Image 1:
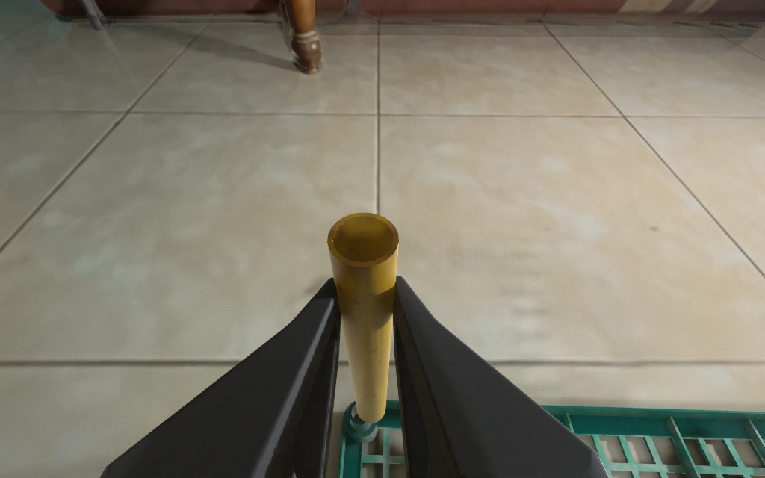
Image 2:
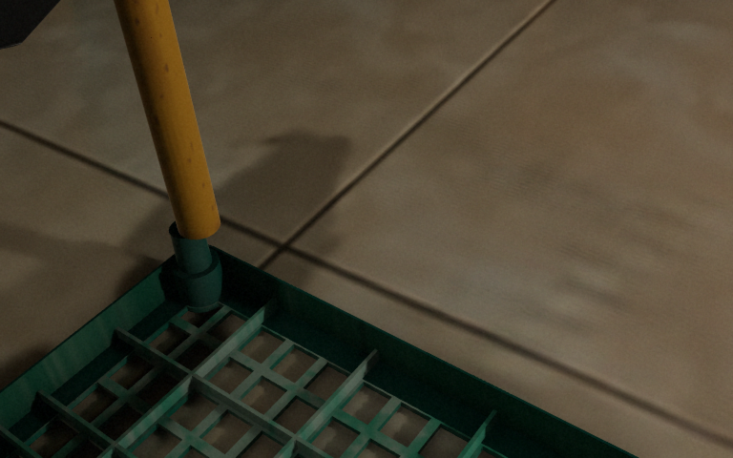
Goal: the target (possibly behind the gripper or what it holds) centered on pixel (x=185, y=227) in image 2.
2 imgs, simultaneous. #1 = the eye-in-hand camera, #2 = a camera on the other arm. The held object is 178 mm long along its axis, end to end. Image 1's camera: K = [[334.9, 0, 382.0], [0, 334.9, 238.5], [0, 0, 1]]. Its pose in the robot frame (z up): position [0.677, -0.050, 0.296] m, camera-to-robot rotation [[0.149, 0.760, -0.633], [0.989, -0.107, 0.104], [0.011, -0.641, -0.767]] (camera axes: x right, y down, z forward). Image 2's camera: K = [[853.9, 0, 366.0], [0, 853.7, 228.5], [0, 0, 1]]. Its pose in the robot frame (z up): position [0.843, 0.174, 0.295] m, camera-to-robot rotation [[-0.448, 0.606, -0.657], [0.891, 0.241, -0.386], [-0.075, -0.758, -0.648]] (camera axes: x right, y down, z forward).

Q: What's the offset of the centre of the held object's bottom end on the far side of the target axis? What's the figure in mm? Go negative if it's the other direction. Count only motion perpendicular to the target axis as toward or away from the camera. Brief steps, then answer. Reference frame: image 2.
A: Image 2: lower end at (199, 225), target at (185, 227)
Image 1: lower end at (371, 407), target at (360, 412)
Let g be the gap along the axis, d the offset away from image 2's camera, and s the offset to the right in image 2
s ≈ 6.3 mm
In image 2 it looks -0.9 mm out along the axis: 0.79 g + 0.62 d - 0.01 s = -0.9
In image 1 it looks 7.8 mm across the axis (right is positive): -0.66 d + 0.75 s = 7.8
Solving: g = 2.6 mm, d = -4.7 mm
Answer: -4.7
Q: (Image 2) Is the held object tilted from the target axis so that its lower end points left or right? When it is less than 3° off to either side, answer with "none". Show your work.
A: Lower end at (199, 225)
50 mm back along its center line: (176, 135)
If it were straight, that would be at (175, 135)
The difference has a component of 0.6 px right
At about 2.41 px/mm, that's 0.6 / 2.41 = 0.2 mm
Its tail end leans asin(0.2 / 50) = 0° that way
Answer: none
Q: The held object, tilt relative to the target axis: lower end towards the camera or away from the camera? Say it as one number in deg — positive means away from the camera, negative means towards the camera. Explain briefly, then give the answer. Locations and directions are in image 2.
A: If it were straight, the held object would be seen about 52° from end-on
It's seen about 52° from end-on
Its tail end leans 52 - 52 = 0°
Answer: 0
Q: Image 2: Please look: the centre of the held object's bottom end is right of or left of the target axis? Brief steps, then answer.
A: Lower end at (199, 225), target at (185, 227)
Gap along the axis ≈ 2.6 mm
Pushed straight on, it lands at (200, 230)
Its miss has a component of 13.9 px right
Scale that way ≈ 2.2 px/mm
Offset = 13.9 / 2.2 = 6.3 mm
Answer: Right
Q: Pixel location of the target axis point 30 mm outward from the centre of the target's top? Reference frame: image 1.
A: (358, 400)
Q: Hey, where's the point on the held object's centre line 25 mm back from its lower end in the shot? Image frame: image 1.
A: (370, 396)
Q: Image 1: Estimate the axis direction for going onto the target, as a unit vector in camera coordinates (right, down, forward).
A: [-0.01, 0.64, 0.77]
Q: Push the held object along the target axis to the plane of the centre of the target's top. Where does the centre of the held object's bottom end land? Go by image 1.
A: (371, 408)
